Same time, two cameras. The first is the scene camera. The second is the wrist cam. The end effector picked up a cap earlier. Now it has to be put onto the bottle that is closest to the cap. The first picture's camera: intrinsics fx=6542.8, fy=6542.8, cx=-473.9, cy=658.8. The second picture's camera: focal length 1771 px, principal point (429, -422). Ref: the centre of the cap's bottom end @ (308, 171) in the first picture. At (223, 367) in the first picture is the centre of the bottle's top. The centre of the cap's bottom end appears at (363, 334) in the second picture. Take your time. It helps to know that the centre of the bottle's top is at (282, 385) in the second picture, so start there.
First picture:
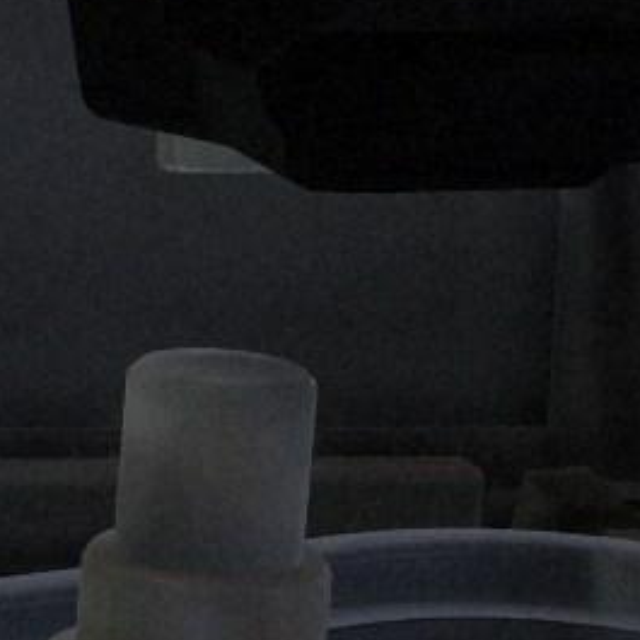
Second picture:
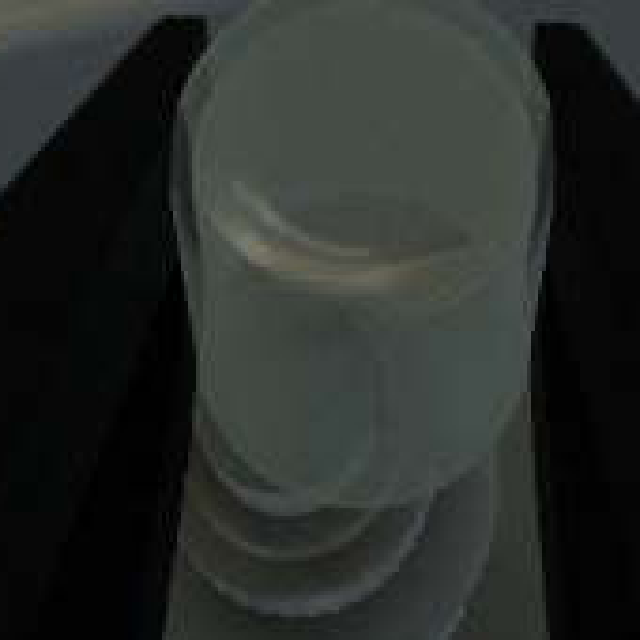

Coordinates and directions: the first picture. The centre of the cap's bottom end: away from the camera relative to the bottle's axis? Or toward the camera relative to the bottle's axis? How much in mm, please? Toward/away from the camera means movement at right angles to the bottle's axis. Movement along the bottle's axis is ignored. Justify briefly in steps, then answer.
Leading end at (308, 171), bottle at (223, 367)
Gap along the axis ≈ 14.0 mm
Pushed straight on, it lands at (292, 362)
Its miss has a component of 10.0 px away from the camera
Scale that way ≈ 3.02 px/mm
Offset = 10.0 / 3.02 = 3.3 mm
=> 3.3 mm away
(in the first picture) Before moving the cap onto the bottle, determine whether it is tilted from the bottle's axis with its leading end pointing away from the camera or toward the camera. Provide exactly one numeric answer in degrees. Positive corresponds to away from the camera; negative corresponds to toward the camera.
-10
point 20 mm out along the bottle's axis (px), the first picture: (246, 91)
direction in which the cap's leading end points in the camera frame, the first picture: [0.01, 1.00, 0.08]
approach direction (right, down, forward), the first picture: [-0.05, 0.96, 0.27]
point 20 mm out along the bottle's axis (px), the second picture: (268, 325)
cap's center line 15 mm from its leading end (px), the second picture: (363, 229)
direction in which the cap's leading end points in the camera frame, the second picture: [-0.03, 0.71, 0.70]
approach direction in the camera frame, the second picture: [-0.02, 0.56, 0.83]
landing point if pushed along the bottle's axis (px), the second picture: (364, 375)
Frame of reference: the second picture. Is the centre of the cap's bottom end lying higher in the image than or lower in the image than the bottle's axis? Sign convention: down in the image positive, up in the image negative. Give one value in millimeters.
-0.7
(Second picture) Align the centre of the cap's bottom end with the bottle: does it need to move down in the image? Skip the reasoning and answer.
yes
